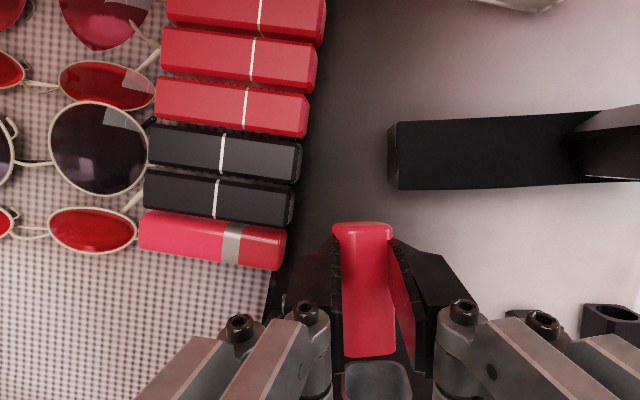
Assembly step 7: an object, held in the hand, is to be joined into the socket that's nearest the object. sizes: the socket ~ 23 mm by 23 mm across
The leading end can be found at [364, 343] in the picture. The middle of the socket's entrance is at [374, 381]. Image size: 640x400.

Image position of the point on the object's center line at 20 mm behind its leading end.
[362, 291]
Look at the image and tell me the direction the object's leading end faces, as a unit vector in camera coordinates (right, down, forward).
[0.03, 1.00, 0.02]
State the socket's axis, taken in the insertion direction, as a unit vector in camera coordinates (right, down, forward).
[0.06, 0.99, 0.12]
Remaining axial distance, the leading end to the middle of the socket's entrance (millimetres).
15.6 mm
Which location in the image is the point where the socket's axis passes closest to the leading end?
[373, 343]
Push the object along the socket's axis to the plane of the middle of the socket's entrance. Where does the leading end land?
[366, 380]
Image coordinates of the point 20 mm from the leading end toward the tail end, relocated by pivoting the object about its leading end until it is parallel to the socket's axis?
[362, 293]
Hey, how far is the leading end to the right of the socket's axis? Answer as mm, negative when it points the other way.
-3.3
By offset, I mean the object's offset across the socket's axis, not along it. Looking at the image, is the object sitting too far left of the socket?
Yes
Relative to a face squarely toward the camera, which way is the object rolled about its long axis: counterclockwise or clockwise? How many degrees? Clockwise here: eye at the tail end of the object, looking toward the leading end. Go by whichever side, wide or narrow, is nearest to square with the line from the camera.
counterclockwise, 14°
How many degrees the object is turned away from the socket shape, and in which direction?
12° counterclockwise
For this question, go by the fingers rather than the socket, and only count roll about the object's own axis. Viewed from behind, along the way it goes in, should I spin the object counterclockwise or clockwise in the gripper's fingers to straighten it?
clockwise
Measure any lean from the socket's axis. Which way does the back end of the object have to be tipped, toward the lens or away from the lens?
Toward the lens
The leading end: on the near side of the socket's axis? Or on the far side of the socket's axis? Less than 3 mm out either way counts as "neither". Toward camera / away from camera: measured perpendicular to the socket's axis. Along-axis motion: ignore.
neither
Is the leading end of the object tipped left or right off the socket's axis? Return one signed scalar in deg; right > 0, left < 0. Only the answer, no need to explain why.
-1
